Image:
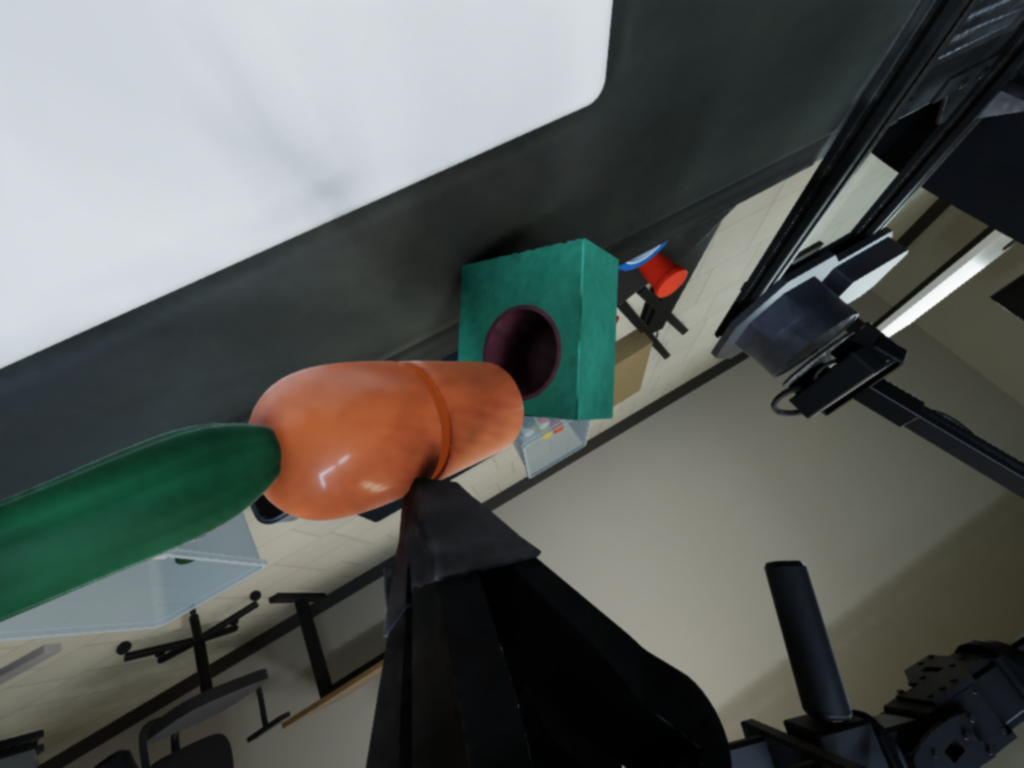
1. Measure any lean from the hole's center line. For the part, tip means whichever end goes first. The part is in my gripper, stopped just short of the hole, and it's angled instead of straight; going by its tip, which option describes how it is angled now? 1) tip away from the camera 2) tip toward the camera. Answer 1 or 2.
1
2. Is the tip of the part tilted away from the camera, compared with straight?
Yes
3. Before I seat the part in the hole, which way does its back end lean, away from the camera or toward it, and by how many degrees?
Toward the camera, by 4 degrees.
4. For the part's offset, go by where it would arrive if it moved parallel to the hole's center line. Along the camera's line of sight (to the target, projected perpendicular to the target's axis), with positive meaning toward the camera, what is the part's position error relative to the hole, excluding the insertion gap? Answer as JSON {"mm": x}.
{"mm": 10.2}
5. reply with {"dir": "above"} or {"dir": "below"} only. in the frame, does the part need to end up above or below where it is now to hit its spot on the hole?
{"dir": "above"}
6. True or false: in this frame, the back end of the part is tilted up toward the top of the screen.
False
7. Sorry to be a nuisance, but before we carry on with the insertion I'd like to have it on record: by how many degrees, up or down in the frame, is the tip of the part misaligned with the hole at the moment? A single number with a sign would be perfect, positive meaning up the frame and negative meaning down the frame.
+7°
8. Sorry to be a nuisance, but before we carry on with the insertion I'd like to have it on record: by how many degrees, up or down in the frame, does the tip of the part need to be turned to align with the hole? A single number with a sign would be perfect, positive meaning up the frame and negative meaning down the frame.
-7°
